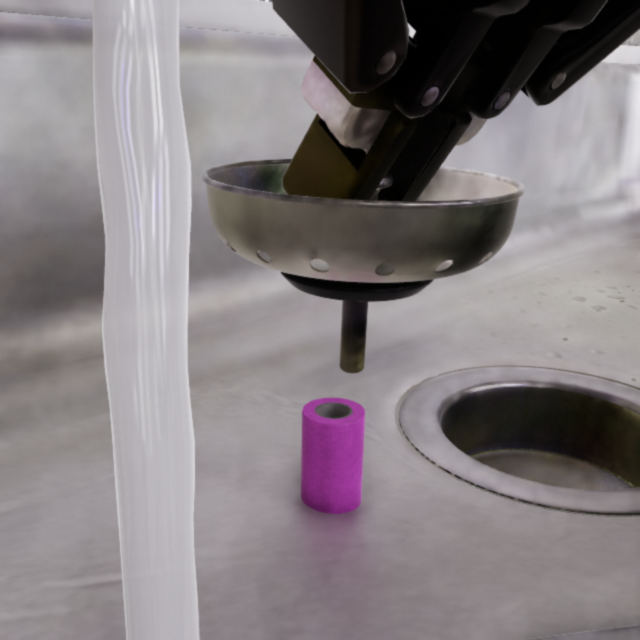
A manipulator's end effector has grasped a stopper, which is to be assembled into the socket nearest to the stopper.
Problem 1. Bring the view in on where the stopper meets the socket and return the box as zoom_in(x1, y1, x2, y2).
zoom_in(260, 260, 460, 460)
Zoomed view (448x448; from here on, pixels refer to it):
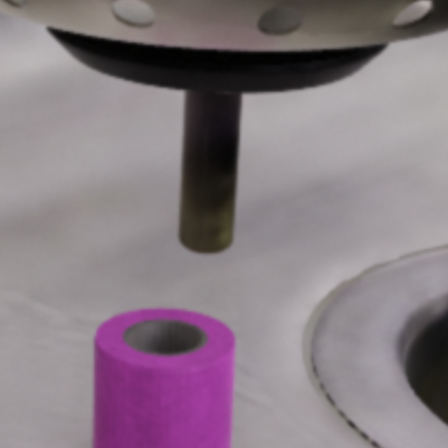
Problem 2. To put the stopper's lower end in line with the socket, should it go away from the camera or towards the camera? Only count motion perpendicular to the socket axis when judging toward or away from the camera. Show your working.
Leading end at [205, 247], socket at [165, 337]
Gap along the axis ≈ 10.0 mm
Pushed straight in, it lands at [202, 322]
Its miss has a component of 16.2 px away from the camera
Scale that way ≈ 3.5 px/mm
Offset = 16.2 / 3.5 = 4.6 mm
Answer: Towards
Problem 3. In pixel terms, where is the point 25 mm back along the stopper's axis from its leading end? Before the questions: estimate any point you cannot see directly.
[215, 47]
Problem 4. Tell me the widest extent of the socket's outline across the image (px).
74 px
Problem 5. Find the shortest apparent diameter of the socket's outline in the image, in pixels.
32 px
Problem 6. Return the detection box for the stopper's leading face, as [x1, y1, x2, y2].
[177, 236, 233, 258]
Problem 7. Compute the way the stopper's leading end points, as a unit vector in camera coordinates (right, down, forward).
[-0.03, 0.95, 0.32]
